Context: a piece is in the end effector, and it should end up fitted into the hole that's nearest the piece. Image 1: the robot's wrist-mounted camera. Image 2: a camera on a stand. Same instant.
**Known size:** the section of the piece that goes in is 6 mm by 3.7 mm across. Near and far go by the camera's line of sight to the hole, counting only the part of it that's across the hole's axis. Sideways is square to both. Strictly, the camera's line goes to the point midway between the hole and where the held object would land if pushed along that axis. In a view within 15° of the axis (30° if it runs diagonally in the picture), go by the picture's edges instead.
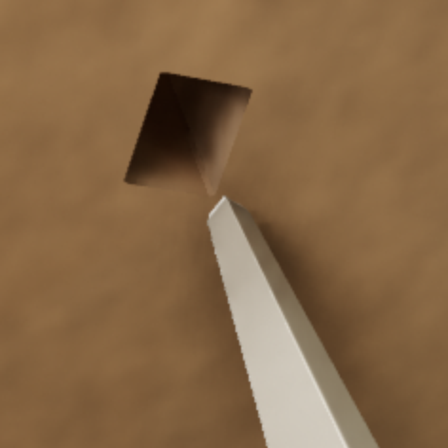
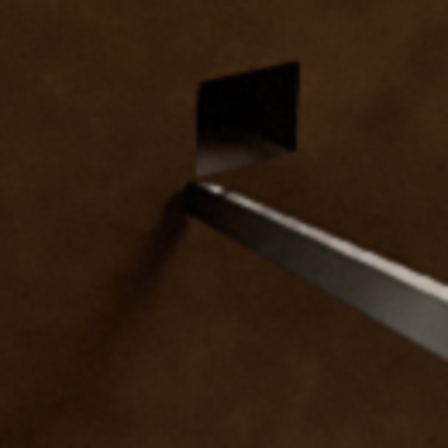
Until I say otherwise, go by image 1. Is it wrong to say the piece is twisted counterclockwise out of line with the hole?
Yes

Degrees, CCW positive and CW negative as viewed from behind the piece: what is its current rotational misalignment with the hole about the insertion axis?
-20.6°

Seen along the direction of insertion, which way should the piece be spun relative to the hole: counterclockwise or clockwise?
It should be spun counterclockwise.

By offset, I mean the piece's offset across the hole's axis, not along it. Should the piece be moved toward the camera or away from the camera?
toward the camera

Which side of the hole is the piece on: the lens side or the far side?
the far side

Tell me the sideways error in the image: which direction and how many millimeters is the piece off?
Right, 0.7 mm
